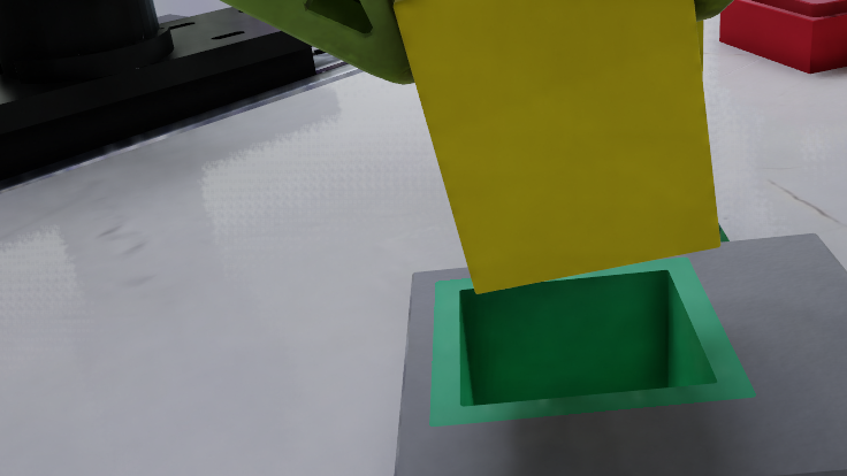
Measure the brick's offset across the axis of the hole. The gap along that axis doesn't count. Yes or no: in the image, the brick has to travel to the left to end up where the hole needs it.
Yes

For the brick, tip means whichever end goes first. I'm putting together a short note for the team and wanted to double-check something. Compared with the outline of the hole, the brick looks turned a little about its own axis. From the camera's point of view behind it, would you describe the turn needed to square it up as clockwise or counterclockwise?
Counterclockwise

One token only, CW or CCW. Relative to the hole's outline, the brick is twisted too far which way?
CW

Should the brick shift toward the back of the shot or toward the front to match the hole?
Toward the back

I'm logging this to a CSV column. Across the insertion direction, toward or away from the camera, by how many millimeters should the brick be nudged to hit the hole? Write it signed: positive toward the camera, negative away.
-1.9

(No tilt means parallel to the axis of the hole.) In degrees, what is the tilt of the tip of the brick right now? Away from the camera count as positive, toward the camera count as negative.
+5°

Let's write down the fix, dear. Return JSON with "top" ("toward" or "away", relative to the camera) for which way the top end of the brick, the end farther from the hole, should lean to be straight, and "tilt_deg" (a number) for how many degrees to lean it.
{"top": "away", "tilt_deg": 5}

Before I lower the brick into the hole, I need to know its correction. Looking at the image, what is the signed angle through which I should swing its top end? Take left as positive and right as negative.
-8°
